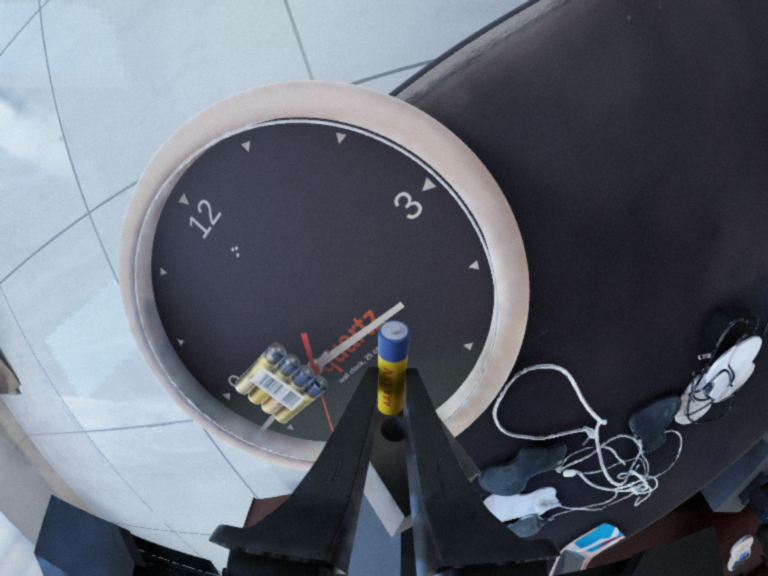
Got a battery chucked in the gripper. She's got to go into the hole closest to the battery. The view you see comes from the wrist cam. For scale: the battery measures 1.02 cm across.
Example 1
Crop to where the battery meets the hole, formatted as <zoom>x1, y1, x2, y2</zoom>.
<zoom>330, 360, 460, 490</zoom>
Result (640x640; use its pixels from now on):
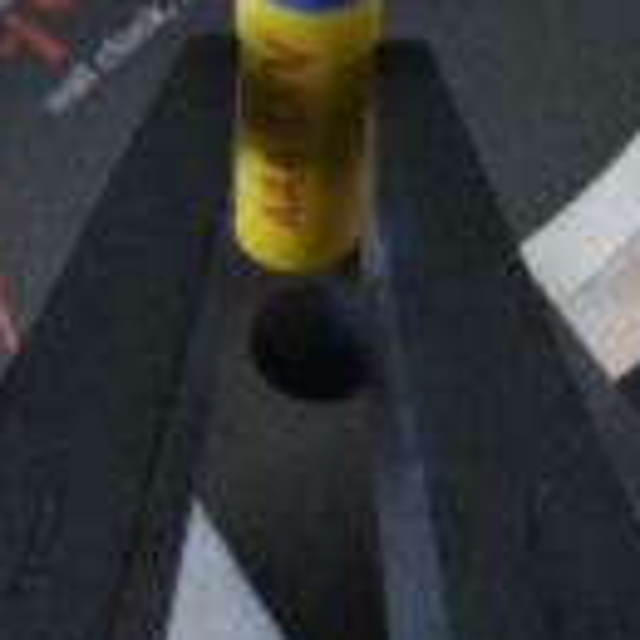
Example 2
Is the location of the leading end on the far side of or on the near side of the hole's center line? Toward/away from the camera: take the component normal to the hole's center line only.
Far side
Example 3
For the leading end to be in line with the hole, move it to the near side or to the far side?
Near side
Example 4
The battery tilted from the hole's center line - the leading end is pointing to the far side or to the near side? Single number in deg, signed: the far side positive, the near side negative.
-3
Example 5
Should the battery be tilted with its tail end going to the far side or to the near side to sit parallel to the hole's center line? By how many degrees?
Near side, 3°
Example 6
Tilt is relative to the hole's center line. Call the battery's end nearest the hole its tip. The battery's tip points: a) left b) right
b
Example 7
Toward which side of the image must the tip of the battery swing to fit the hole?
Left
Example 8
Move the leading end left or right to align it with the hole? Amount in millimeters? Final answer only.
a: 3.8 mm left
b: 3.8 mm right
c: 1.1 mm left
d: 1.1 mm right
b
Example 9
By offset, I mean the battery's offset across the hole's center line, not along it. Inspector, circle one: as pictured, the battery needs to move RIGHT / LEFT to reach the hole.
Right
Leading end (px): [296, 224]
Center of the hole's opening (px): [317, 342]
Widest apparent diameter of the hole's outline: 136 px
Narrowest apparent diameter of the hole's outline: 118 px
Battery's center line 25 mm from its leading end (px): [307, 32]
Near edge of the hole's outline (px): [304, 402]
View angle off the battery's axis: 34°
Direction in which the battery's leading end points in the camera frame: [-0.02, 0.79, 0.61]
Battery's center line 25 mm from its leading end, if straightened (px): [330, 52]
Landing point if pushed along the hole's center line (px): [293, 240]
